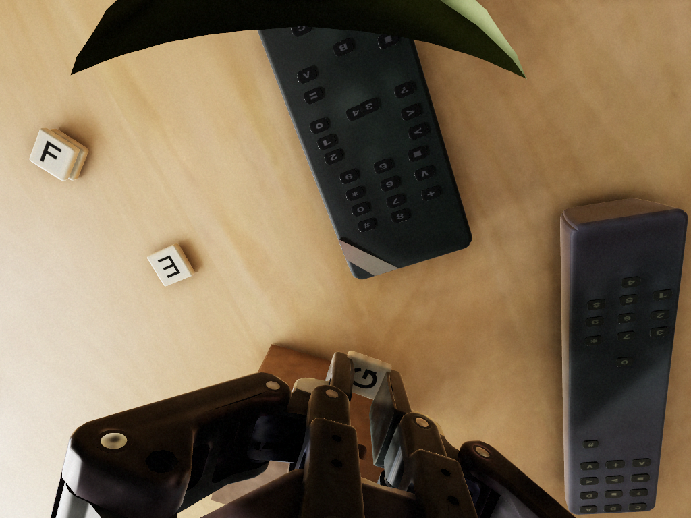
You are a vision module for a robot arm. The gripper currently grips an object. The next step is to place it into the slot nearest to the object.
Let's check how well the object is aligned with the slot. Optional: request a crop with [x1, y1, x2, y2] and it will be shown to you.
[270, 320, 430, 480]
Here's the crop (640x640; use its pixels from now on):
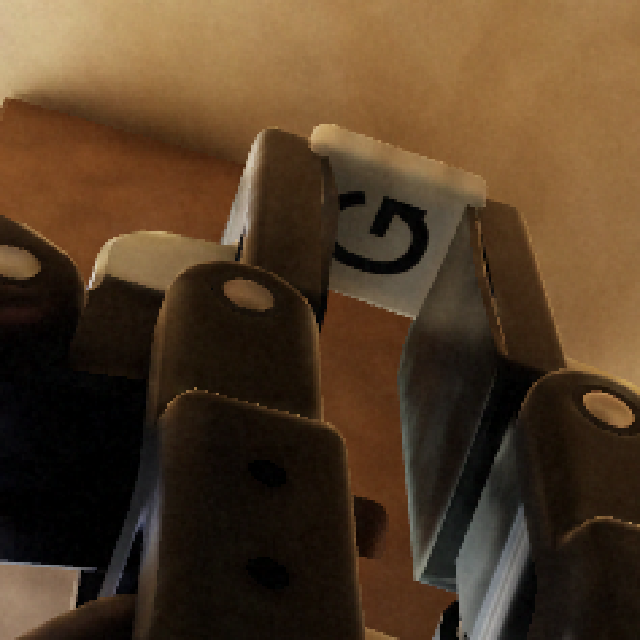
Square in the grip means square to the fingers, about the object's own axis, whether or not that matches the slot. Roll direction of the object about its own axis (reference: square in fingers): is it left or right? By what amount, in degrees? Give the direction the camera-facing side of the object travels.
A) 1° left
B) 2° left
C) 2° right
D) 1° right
B
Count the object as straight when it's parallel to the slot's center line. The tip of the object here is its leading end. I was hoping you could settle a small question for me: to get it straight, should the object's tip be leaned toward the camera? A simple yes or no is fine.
Yes
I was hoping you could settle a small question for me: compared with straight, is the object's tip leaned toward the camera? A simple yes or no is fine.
No
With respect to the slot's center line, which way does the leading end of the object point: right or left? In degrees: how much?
left, 4°
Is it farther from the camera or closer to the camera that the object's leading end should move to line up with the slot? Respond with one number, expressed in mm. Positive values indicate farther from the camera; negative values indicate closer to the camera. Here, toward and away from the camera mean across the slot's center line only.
-6
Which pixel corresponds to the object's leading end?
x=345, y=285
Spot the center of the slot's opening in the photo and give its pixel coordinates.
x=286, y=504
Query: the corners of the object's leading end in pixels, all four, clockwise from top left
x=265, y=243, x=430, y=300, x=427, y=328, x=259, y=270
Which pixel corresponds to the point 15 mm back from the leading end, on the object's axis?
x=391, y=184
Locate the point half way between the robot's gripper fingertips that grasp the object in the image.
x=361, y=248
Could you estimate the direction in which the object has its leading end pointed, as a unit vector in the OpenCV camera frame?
[-0.30, 0.84, 0.46]
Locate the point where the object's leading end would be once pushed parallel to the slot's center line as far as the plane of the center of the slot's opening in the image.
x=283, y=463
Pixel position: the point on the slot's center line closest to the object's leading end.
x=350, y=323
